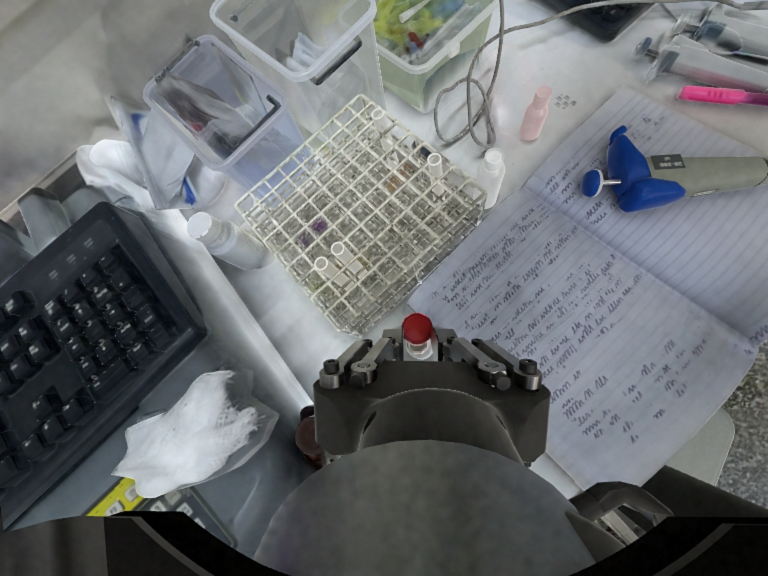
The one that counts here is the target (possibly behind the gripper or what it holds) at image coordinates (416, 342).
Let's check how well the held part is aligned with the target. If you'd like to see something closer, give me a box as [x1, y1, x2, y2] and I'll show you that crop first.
[360, 300, 460, 400]
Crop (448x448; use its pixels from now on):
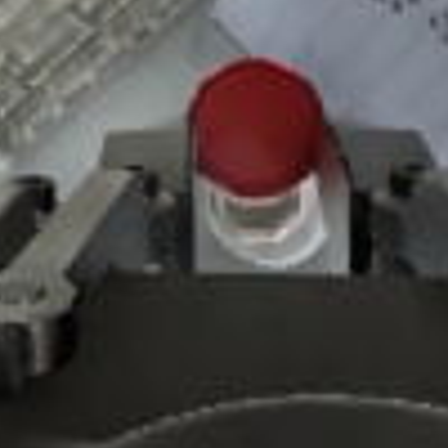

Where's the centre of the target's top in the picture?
(254, 190)

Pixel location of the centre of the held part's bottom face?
(253, 136)

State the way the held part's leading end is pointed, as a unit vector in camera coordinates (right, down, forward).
[0.08, 0.26, 0.96]

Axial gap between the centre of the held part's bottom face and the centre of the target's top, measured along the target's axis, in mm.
Can't tell exactly when looking along the axis: about 15 to 42 mm. A side view would help.

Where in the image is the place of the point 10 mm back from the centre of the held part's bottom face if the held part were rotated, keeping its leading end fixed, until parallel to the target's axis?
(248, 129)

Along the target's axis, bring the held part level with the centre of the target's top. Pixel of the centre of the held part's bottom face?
(263, 149)

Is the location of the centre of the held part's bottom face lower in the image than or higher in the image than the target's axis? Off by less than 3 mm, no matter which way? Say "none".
Higher

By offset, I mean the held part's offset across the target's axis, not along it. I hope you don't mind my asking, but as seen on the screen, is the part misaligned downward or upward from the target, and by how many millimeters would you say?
Upward, 7.4 mm

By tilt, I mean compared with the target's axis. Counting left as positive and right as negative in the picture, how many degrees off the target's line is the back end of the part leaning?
-6°

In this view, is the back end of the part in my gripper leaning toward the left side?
No
